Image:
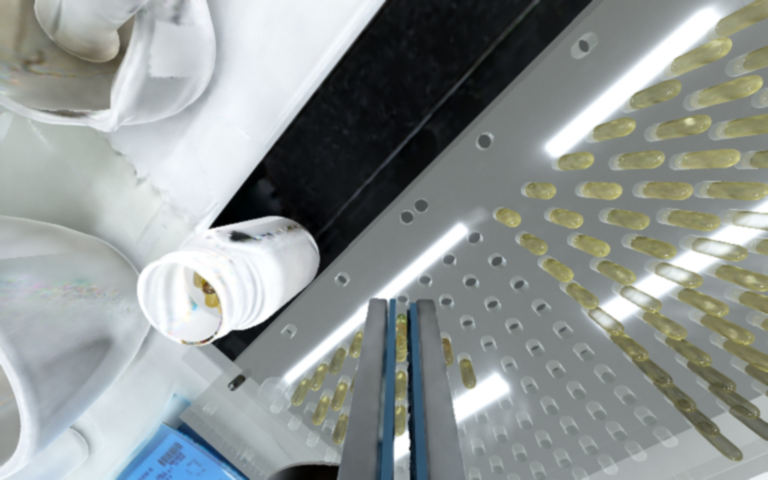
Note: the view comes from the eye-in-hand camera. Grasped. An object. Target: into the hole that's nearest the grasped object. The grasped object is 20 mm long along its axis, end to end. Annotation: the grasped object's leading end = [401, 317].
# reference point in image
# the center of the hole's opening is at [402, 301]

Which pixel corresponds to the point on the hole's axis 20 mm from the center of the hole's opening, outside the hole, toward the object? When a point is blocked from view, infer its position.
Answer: [398, 323]
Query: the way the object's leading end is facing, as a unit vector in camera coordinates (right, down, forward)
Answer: [0.06, -0.24, 0.97]
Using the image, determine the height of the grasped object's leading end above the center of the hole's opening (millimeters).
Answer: 22.5 mm
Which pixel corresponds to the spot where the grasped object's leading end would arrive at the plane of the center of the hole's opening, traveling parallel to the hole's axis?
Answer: [405, 293]
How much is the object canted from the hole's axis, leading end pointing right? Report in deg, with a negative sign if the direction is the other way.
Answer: -4.6
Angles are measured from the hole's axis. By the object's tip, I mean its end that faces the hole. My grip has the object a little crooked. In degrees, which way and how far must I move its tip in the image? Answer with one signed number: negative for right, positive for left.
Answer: -4.6°
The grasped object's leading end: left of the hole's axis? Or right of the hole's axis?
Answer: Right
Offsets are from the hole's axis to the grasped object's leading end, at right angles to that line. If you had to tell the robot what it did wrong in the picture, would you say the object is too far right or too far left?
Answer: I'd say it's too far right.
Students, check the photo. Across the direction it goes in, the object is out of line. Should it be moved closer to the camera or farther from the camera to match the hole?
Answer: Farther
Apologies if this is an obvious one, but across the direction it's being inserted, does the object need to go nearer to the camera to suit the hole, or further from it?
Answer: further
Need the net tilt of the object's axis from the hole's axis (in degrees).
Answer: 4.6°
